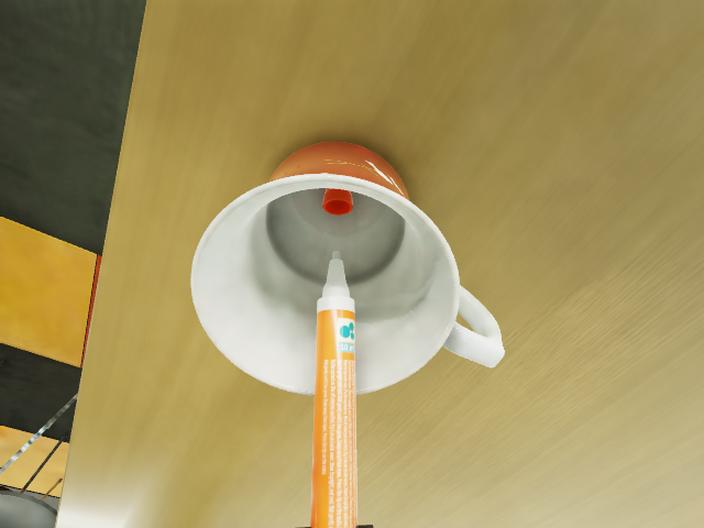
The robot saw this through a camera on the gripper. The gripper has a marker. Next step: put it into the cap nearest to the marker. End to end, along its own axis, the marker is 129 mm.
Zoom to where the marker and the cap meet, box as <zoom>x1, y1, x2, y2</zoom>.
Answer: <zoom>290, 180, 420, 310</zoom>
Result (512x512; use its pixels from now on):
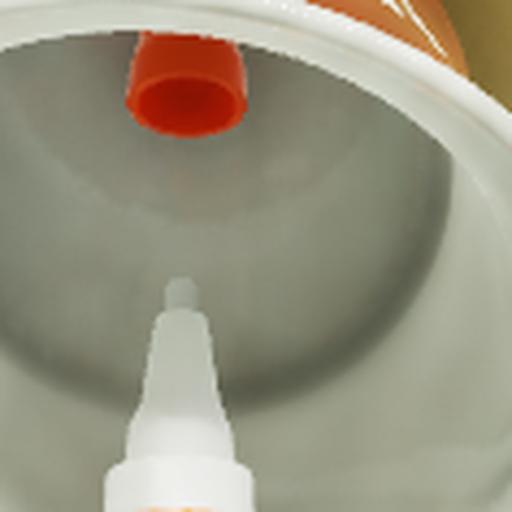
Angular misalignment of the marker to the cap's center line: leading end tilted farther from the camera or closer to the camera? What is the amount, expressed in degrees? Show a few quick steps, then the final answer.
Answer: If it were straight, the marker would be seen about 66° from end-on
It's seen about 64° from end-on
Its back end leans 66 - 64 = 2° closer to the camera, so its leading end points farther from the camera
=> farther, 2 deg
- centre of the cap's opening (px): (187, 105)
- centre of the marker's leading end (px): (181, 281)
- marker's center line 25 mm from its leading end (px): (179, 480)
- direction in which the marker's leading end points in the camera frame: [-0.01, -0.92, 0.40]
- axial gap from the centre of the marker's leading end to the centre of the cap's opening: 23.5 mm
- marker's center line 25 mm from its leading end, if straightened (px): (177, 482)
